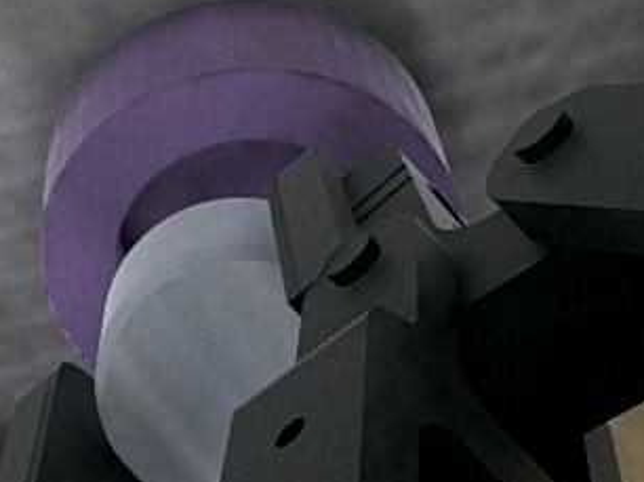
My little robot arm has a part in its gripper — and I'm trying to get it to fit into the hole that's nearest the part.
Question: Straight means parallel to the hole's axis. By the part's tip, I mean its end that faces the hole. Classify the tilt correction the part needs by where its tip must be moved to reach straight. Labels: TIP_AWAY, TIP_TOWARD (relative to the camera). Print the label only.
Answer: TIP_TOWARD
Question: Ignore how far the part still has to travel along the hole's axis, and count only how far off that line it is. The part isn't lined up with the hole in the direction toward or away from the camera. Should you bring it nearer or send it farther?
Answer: Farther
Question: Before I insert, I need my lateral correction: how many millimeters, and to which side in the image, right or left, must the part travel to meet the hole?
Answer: 2.1 mm, right
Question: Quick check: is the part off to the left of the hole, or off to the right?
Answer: It's off to the left.
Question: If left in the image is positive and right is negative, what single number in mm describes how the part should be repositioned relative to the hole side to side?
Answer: -2.1 mm
